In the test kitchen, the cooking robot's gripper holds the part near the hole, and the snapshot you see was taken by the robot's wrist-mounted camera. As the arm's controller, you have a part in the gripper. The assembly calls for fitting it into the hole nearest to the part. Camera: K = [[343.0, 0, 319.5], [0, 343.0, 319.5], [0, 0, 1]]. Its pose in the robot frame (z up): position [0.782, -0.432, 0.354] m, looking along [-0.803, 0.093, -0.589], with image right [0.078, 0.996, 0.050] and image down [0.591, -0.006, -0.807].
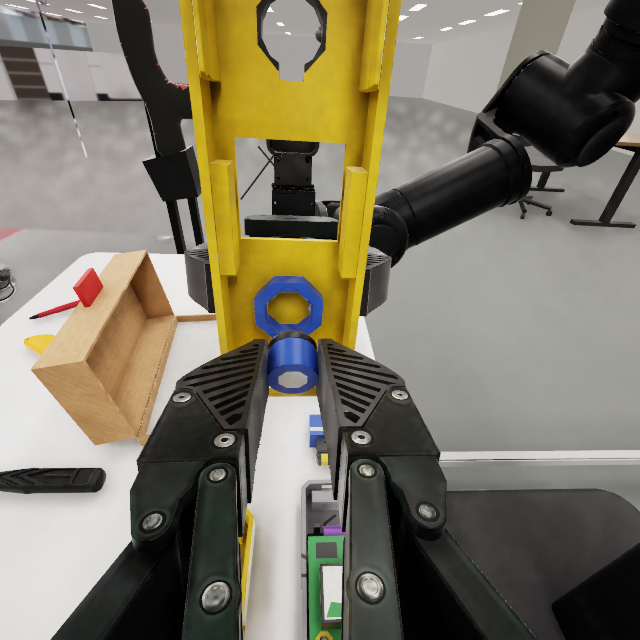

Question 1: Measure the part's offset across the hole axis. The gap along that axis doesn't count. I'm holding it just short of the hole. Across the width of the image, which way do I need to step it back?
To the left.
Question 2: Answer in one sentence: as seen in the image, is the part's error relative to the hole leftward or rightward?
Its error is rightward.
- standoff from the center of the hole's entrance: 29.5 mm
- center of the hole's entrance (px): [288, 313]
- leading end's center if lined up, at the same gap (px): [288, 345]
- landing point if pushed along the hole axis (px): [292, 312]
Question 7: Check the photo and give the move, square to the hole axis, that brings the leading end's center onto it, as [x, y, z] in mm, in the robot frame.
[0.0, -2.0, -0.6]
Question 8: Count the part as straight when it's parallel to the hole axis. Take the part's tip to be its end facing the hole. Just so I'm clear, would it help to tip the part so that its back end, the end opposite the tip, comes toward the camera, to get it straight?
Yes
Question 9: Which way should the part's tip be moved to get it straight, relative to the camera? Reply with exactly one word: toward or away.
away
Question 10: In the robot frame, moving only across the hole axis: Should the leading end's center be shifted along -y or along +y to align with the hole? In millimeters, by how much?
2.0 mm -y
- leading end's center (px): [292, 344]
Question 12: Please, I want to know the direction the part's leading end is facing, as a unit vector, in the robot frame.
[-0.99, 0.01, 0.17]
